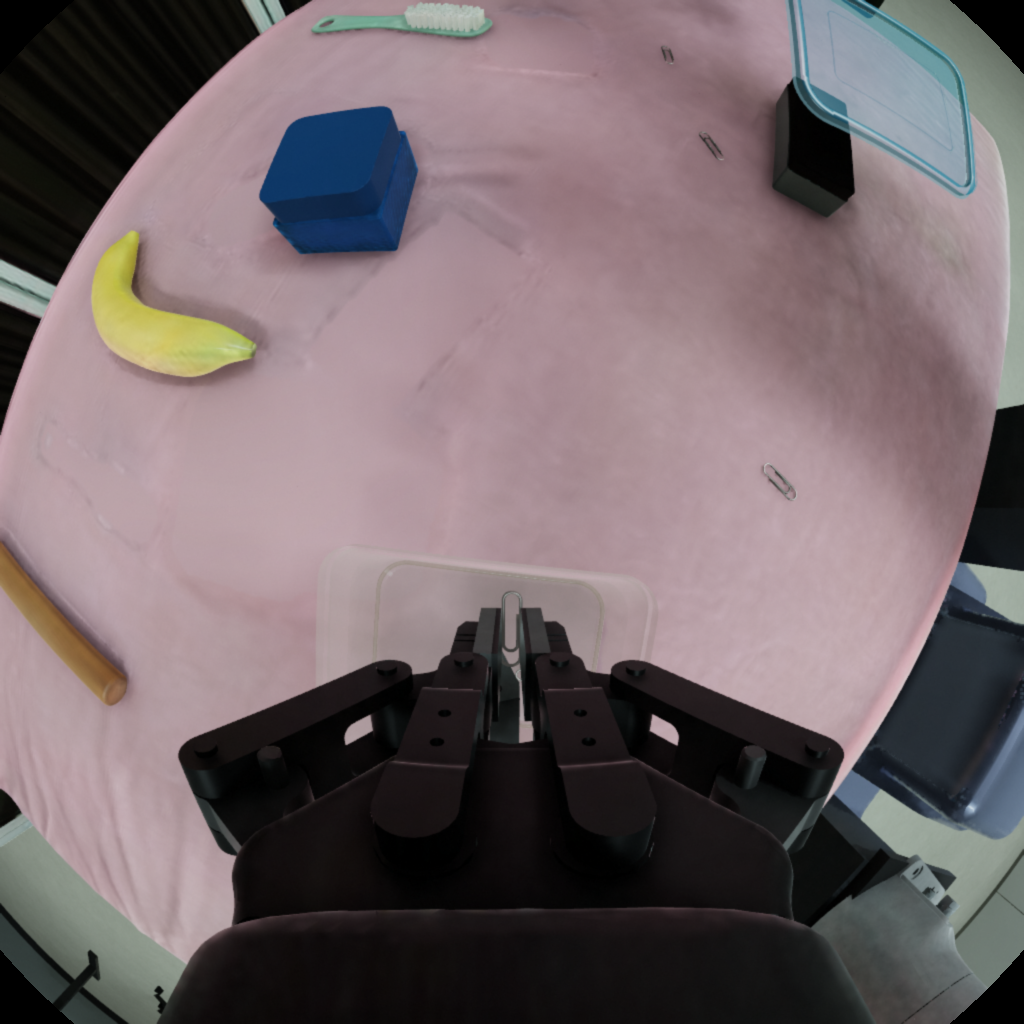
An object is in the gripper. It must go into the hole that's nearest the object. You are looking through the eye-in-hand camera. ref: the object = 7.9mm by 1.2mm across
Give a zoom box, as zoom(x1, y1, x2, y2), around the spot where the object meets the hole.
zoom(450, 560, 610, 720)
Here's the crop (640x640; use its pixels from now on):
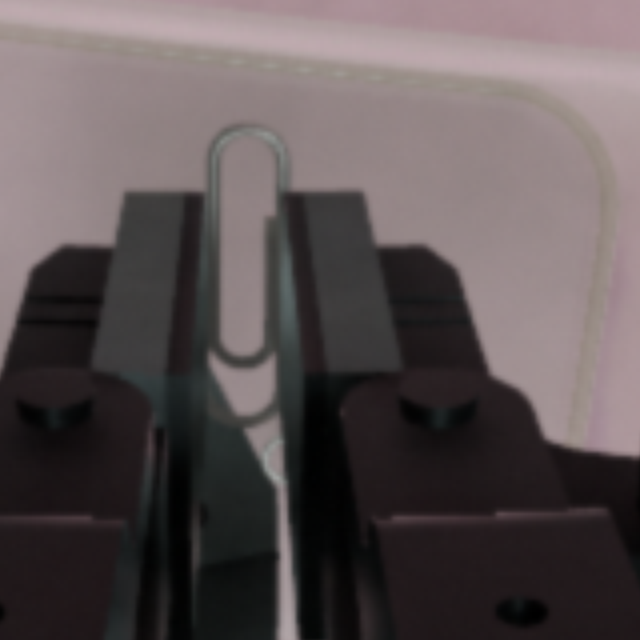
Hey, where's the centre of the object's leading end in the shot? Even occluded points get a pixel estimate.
(241, 427)
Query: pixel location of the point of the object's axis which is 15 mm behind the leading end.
(242, 272)
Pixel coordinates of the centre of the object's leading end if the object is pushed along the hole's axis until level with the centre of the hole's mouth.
(241, 513)
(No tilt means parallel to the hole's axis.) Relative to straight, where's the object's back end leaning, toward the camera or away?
It's leaning toward the camera.
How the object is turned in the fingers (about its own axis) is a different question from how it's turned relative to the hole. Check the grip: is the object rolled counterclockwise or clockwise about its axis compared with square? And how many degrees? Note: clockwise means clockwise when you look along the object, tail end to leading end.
6.2 degrees clockwise
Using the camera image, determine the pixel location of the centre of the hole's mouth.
(129, 513)
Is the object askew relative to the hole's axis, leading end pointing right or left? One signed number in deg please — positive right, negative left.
0.5
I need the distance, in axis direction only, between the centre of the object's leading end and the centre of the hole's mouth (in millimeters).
8
